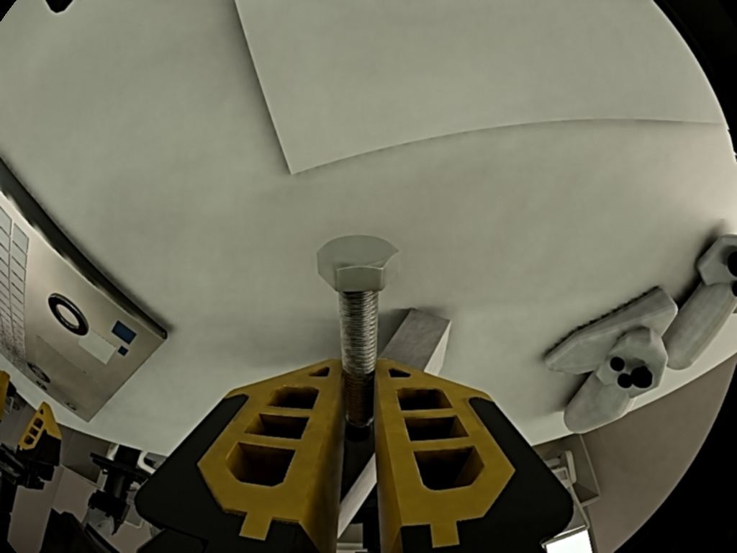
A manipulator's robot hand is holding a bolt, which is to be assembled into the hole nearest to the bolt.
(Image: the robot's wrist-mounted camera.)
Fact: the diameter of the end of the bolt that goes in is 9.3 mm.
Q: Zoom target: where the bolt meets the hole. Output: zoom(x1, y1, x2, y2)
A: zoom(300, 360, 410, 470)
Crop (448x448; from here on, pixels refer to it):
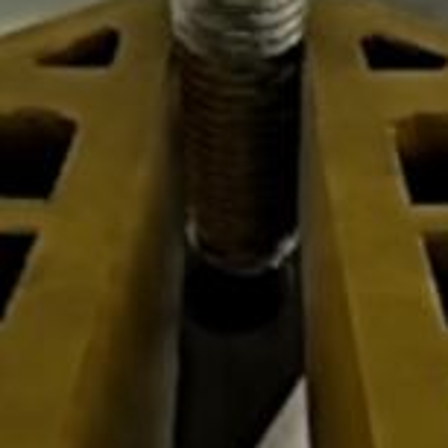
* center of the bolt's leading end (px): (244, 234)
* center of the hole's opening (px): (231, 278)
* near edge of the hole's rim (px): (241, 332)
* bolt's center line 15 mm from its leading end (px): (242, 122)
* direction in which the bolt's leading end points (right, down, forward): [-0.01, 0.87, 0.50]
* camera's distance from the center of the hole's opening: 11.1 cm
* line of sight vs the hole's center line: 25 deg
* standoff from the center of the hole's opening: 4.6 mm
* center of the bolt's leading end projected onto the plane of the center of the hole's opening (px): (248, 257)

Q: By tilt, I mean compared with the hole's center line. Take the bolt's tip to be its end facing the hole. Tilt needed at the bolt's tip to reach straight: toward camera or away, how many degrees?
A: Away, 7°

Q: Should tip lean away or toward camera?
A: away

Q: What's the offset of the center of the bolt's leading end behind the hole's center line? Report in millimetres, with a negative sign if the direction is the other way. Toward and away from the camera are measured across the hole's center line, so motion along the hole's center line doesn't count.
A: +1.8

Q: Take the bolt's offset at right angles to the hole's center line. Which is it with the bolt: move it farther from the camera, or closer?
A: Move it closer to the camera, 1.8 mm.

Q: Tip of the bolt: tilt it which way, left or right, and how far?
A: 5° to the right
